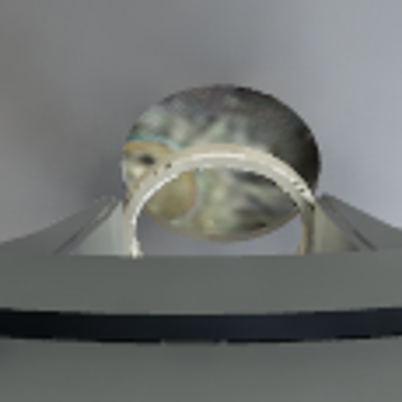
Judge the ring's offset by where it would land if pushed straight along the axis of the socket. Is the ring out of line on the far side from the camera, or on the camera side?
On the far side from the camera, 8 mm.
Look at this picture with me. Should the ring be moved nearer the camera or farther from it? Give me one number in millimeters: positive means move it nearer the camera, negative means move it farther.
+8 mm
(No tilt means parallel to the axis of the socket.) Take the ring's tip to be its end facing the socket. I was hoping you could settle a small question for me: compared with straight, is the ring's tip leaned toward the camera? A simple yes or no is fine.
No
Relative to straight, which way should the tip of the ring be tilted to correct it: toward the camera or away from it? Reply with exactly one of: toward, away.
toward
